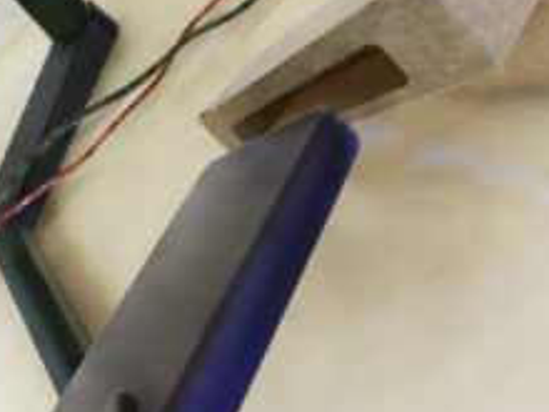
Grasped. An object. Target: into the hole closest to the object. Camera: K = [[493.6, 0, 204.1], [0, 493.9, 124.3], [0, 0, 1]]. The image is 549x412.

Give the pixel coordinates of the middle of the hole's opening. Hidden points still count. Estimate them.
(297, 108)

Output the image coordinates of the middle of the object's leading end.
(270, 146)

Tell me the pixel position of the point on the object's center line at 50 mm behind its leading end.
(189, 291)

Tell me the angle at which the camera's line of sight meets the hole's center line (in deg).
56°

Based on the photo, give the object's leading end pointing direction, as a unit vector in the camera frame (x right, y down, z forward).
[0.50, -0.77, 0.40]

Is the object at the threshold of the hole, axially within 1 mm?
no

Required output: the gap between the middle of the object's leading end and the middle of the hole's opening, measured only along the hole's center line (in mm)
16.2 mm

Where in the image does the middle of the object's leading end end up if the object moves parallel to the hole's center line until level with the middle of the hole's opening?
(297, 112)

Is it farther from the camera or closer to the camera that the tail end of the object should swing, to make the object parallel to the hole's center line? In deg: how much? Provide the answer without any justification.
closer, 3°

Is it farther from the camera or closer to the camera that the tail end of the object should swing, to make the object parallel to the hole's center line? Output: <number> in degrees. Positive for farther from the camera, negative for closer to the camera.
-3
